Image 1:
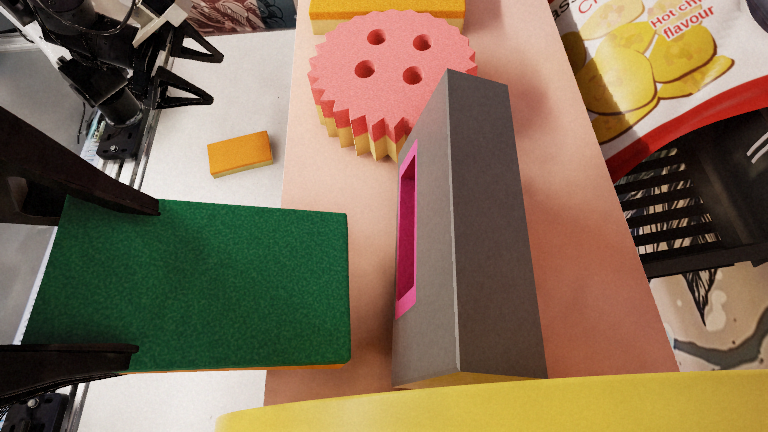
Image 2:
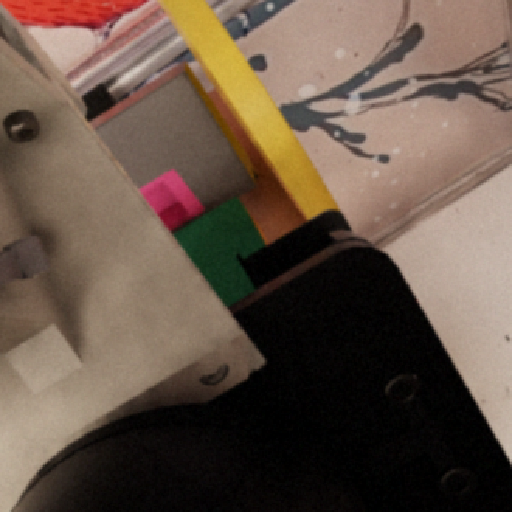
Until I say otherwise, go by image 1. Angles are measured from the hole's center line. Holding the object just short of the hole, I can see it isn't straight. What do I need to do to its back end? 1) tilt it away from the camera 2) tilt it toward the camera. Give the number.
1
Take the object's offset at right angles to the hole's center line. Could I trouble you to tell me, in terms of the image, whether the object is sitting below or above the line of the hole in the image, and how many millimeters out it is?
Below, 33.7 mm
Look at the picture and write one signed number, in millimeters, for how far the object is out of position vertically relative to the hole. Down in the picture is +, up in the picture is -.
+33.7 mm
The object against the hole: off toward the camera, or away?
away
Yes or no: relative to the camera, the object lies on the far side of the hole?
Yes
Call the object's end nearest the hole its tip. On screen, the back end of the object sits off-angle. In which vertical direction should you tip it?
Up
